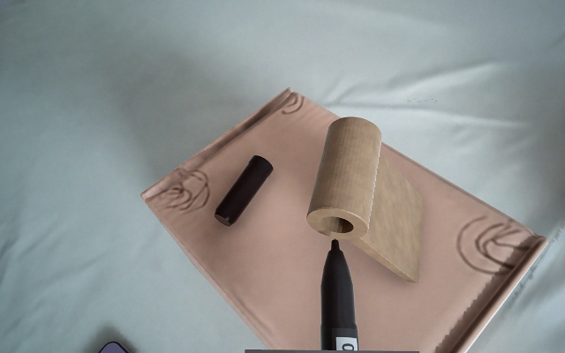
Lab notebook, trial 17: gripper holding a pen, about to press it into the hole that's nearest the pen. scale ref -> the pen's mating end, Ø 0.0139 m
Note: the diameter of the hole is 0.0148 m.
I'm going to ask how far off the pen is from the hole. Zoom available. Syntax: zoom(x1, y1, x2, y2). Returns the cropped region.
zoom(270, 150, 460, 340)
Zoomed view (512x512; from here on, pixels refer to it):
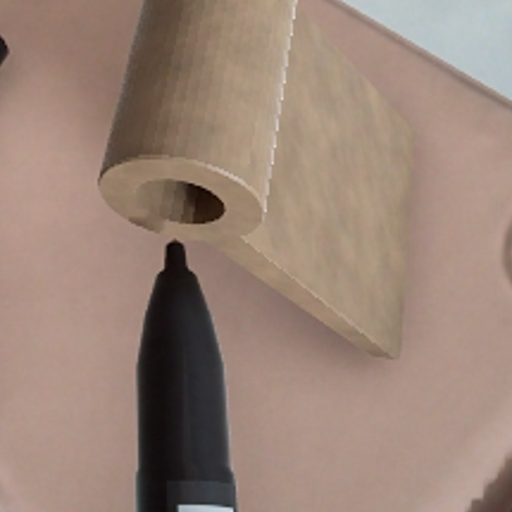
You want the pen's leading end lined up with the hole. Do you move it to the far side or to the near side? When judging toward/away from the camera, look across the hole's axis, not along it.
Near side
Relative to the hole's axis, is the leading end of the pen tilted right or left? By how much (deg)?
Left, 13°
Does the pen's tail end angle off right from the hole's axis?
Yes
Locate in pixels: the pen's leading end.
[174, 238]
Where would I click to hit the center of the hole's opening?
[179, 202]
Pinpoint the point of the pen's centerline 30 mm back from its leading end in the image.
[182, 422]
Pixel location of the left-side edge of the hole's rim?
[134, 192]
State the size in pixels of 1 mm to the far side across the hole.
2.8
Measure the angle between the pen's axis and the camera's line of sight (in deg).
69°
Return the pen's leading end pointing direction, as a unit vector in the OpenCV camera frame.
[0.03, -0.86, 0.50]
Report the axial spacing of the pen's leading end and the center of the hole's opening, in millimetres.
3.3 mm
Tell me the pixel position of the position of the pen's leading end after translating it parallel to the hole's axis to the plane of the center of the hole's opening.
[178, 220]
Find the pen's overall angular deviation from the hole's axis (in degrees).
13°
